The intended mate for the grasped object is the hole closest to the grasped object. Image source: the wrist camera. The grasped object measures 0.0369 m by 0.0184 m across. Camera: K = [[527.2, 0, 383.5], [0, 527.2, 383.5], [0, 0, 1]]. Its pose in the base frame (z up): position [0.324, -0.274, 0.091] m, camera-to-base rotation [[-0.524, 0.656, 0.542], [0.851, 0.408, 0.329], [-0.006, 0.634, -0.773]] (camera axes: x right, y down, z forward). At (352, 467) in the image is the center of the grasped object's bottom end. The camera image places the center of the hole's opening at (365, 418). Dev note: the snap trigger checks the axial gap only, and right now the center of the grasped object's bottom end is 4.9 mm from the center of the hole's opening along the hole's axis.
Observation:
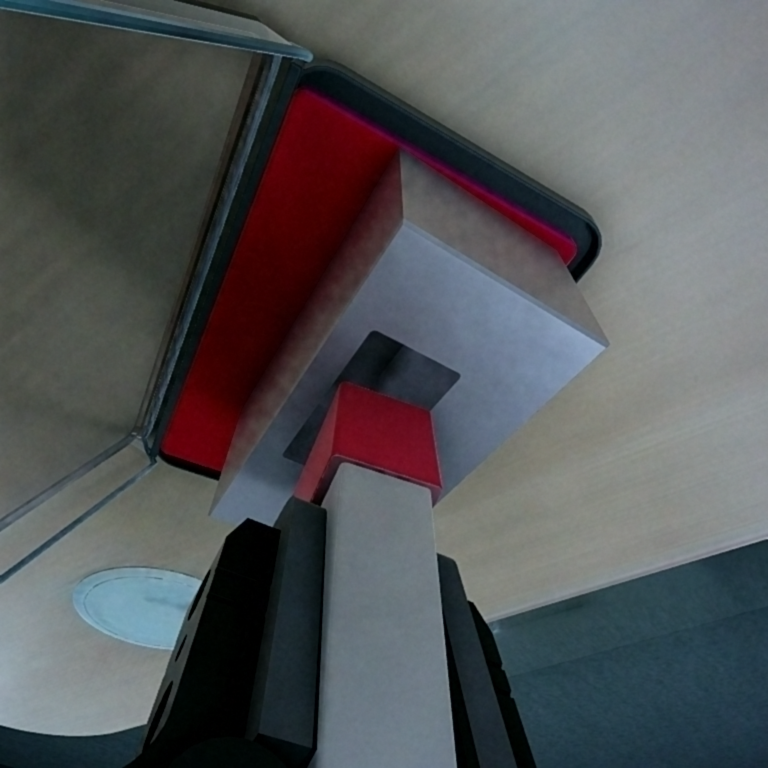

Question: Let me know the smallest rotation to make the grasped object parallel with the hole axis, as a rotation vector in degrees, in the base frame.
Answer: [-4, 8, 0]
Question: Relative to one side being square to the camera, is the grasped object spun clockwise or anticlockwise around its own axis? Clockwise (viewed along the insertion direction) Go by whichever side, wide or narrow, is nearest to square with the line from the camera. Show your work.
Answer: Across its leading end, its midline runs from (309, 454) to (394, 480)
Square to the camera, that would run from (307, 465) to (397, 470)
So it's rolled about 18° clockwise
So: clockwise
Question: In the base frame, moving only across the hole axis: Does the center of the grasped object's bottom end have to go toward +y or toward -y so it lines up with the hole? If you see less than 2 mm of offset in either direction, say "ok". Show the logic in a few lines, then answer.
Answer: Move to the right ≈ 2.0 mm, along [-0.46, 0.89, 0.00]
Move away from the viewer ≈ -9.3 mm, along [0.89, 0.46, 0.00]
y: 2.0 × 0.89 + -9.3 × 0.46 = -2.5 mm
So: -y
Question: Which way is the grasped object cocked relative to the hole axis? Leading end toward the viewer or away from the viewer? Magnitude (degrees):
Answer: away, 9°
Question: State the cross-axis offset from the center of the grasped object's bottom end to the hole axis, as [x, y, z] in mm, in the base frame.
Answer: [-9.1, -2.5, 0.0]
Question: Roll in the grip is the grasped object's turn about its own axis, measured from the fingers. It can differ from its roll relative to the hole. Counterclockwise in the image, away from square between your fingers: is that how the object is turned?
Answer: Yes
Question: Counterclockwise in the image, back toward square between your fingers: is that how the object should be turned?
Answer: No
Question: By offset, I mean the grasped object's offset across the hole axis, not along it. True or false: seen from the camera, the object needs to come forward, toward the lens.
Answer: True
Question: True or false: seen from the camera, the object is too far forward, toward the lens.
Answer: False
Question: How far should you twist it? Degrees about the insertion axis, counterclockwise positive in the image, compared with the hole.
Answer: -9
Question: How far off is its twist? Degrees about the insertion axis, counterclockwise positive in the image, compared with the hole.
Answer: +9
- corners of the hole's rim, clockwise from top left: (372, 328), (463, 375), (360, 487), (280, 456)
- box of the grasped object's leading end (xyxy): [282, 379, 432, 540]
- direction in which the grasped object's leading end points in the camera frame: [-0.01, -0.50, 0.87]
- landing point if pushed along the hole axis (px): (354, 450)
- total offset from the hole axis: 9.5 mm
